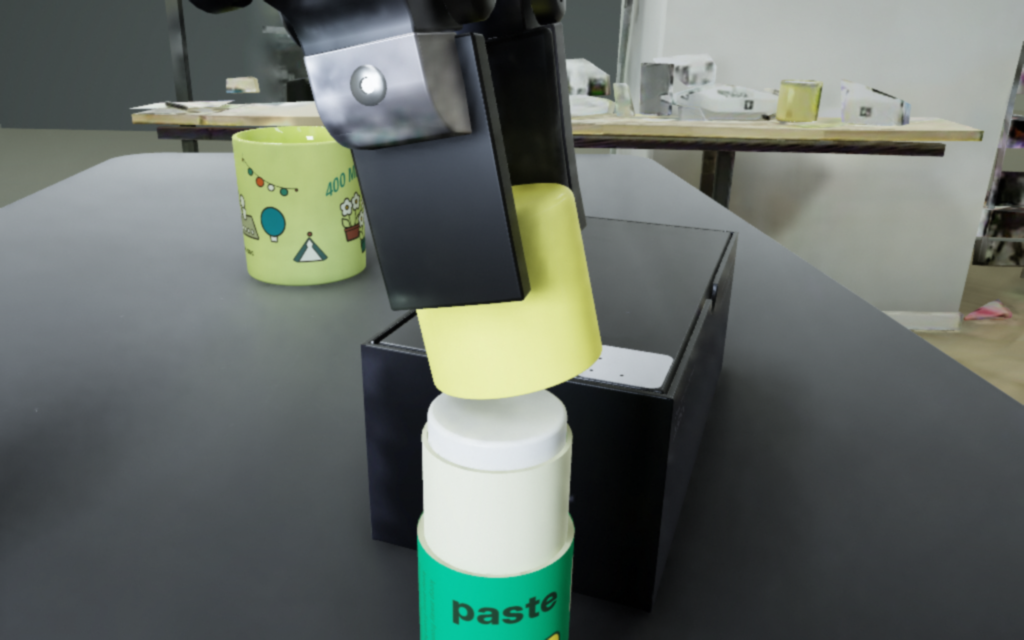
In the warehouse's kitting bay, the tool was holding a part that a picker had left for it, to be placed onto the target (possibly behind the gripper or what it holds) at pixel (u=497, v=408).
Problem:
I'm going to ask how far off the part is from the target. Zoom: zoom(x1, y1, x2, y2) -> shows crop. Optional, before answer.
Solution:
zoom(310, 220, 660, 570)
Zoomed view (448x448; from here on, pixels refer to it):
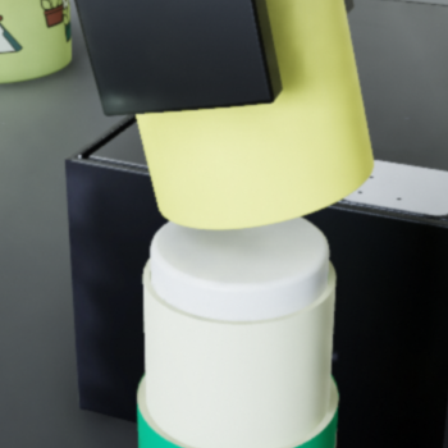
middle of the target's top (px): (240, 240)
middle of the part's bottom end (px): (265, 181)
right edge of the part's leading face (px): (373, 161)
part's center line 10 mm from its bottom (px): (251, 115)
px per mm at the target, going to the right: 7.2
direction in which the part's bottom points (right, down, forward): [0.20, 0.93, 0.30]
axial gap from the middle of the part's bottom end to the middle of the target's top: 7.0 mm
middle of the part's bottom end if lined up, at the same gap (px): (240, 195)
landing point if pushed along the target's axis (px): (264, 226)
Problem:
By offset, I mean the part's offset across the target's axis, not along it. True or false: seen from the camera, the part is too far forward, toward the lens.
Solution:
False
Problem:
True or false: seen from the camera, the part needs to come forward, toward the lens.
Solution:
True
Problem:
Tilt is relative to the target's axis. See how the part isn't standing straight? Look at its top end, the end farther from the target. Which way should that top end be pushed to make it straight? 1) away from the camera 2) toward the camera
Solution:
2
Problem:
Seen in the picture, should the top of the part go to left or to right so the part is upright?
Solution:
right
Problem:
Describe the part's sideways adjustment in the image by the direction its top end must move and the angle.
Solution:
Right, 13°
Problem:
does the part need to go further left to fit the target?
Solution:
yes
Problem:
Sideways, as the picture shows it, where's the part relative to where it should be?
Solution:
Too far right
